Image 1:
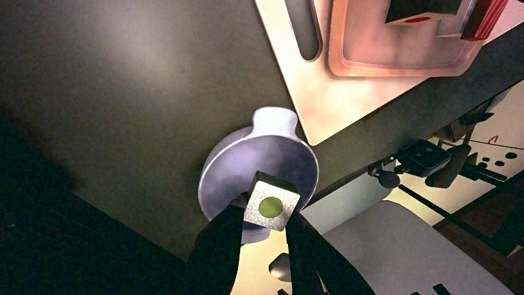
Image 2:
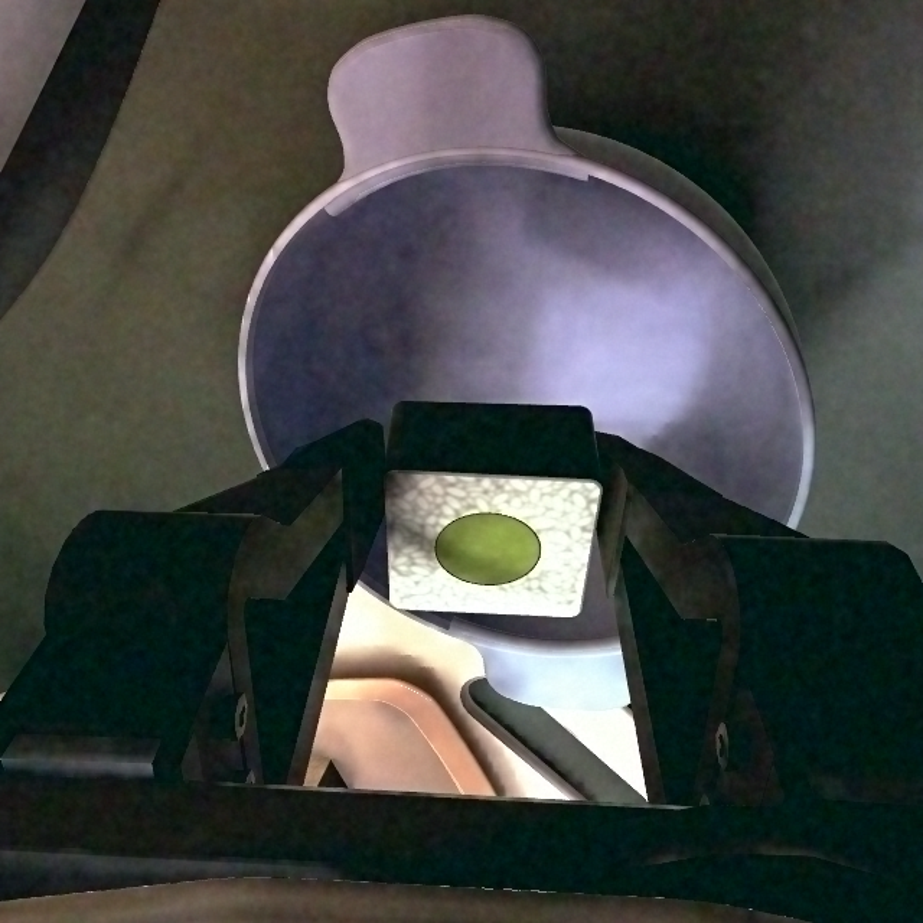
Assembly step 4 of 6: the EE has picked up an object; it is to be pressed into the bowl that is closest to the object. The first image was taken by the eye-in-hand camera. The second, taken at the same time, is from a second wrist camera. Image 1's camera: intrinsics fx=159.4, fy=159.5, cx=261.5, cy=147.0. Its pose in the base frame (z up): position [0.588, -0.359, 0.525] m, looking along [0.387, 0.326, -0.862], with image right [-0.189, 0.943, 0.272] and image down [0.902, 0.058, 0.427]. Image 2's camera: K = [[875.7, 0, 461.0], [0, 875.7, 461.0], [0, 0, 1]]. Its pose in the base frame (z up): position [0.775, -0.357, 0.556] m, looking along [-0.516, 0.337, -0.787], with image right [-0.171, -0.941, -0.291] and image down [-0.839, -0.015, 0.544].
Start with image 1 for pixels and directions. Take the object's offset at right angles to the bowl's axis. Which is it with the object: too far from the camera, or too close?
Too close to the camera, 1.4 mm.
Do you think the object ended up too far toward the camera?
Yes
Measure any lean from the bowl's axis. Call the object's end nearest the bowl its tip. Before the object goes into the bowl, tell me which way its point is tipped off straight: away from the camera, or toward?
Away
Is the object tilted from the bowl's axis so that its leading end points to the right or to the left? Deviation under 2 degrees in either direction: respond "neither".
right
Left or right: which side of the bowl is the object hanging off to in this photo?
right
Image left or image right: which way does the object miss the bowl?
Image right
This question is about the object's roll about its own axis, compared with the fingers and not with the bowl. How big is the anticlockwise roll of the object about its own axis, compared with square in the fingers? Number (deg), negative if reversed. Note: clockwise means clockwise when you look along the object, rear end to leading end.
-1
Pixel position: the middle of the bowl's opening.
(264, 190)
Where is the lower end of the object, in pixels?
(267, 193)
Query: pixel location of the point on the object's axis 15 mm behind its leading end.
(269, 203)
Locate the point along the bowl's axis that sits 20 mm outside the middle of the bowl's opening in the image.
(270, 206)
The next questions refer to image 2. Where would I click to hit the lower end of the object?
(490, 472)
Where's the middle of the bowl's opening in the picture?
(502, 444)
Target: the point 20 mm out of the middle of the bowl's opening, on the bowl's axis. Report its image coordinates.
(475, 501)
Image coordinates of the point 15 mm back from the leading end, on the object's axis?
(489, 526)
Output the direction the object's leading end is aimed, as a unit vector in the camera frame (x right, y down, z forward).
[0.04, -0.66, 0.75]
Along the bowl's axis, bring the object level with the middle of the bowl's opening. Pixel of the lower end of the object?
(498, 454)
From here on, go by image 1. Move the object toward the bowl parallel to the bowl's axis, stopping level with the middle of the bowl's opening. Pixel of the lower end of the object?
(265, 188)
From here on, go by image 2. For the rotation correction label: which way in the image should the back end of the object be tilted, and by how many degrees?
Left, 16°
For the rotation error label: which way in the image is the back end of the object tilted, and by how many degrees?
Right, 16°
